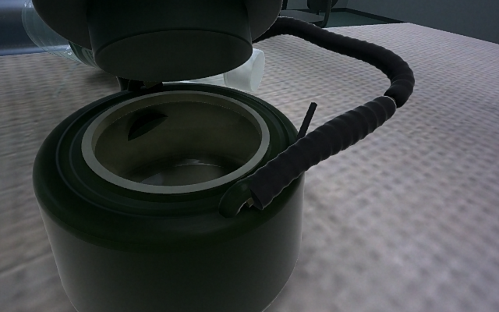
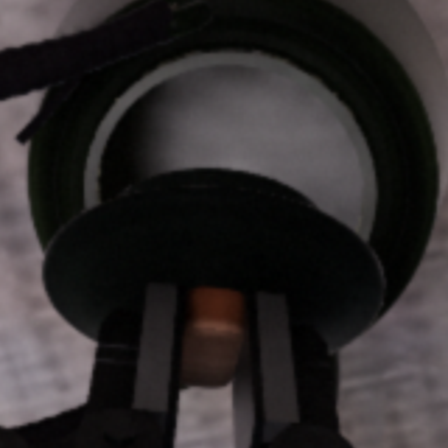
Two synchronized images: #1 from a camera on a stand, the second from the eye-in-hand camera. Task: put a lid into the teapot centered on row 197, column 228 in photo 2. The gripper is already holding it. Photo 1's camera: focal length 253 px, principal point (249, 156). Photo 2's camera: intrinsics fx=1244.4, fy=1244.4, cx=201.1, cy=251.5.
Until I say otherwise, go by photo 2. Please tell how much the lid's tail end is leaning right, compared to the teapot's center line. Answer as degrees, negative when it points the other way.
7
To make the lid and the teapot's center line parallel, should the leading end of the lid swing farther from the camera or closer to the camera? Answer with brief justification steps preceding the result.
If it were straight, the lid would be seen about 20° from end-on
It's seen about 57° from end-on
Its tail end leans 57 - 20 = 37° farther from the camera, so its leading end points closer to the camera
=> Farther
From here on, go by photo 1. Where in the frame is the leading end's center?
(179, 62)
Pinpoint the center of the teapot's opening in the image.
(182, 127)
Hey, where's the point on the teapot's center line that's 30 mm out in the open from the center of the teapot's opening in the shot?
(173, 31)
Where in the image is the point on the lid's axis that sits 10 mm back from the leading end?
(174, 26)
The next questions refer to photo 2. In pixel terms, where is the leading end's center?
(215, 233)
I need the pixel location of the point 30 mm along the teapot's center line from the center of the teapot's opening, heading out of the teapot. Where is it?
(218, 250)
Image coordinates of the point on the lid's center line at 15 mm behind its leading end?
(211, 304)
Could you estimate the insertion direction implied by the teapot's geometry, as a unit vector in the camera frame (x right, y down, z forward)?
[0.08, -0.36, 0.93]
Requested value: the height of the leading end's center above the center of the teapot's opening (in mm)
21.8
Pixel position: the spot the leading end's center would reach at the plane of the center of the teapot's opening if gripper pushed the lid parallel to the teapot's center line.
(223, 196)
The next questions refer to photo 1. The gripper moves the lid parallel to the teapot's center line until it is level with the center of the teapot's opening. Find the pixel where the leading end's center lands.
(185, 127)
